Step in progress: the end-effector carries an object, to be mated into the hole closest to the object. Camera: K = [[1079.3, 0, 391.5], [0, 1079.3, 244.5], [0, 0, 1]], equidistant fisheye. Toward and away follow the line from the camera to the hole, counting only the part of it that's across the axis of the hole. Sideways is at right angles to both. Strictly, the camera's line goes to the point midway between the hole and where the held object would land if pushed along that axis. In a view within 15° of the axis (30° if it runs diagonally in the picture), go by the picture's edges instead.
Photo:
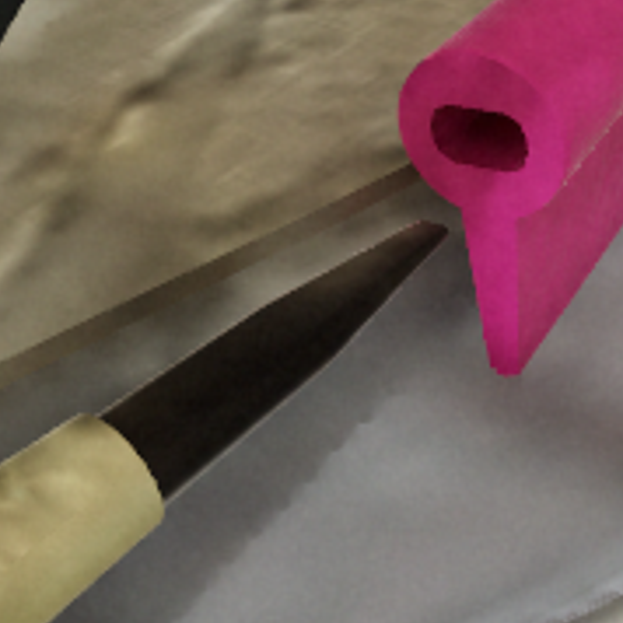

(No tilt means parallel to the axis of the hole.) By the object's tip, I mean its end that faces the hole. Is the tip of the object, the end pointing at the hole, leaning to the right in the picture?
Yes
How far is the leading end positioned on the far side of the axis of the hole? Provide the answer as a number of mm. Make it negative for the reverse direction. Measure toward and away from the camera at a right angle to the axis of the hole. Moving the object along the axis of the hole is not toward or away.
+4
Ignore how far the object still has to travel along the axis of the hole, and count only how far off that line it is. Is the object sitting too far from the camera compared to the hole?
Yes
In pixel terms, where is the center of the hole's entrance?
[478, 138]
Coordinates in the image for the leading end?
[433, 228]
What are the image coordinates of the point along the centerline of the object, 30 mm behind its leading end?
[142, 452]
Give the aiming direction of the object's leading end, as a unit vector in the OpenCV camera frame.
[0.60, -0.45, 0.66]
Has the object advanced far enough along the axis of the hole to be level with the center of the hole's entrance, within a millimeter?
No
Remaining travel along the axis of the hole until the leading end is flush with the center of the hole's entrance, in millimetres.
6 mm
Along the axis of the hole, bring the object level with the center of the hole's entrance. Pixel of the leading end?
[471, 187]
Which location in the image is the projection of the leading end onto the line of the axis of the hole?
[439, 178]
